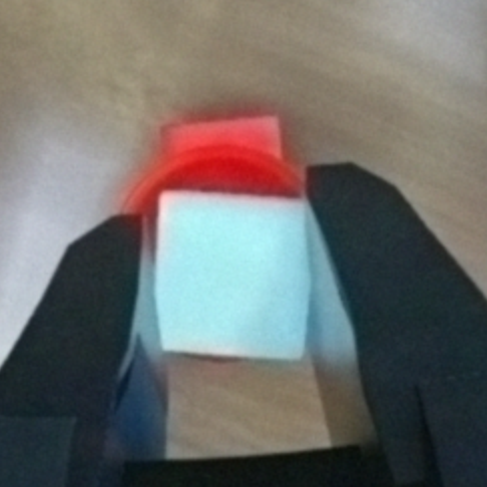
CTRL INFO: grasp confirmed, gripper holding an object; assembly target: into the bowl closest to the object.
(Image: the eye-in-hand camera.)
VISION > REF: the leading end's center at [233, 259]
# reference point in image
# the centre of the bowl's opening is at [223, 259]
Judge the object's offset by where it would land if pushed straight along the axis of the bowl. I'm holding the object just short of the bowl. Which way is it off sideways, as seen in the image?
Right.
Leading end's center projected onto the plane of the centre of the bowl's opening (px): [234, 244]
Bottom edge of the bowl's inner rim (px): [221, 353]

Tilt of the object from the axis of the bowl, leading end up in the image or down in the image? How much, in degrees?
Down, 7°

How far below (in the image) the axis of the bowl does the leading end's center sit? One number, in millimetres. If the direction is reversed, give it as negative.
-3

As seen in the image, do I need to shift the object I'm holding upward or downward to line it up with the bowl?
downward
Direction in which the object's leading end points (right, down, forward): [0.08, -0.08, 0.99]

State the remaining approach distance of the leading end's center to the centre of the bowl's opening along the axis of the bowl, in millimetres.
Hard to tell from nearly end-on: roughly 3 to 16 mm. A look from the side would settle it.
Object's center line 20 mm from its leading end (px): [233, 275]
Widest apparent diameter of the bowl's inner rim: 202 px
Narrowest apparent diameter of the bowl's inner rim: 196 px
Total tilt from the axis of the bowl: 7°
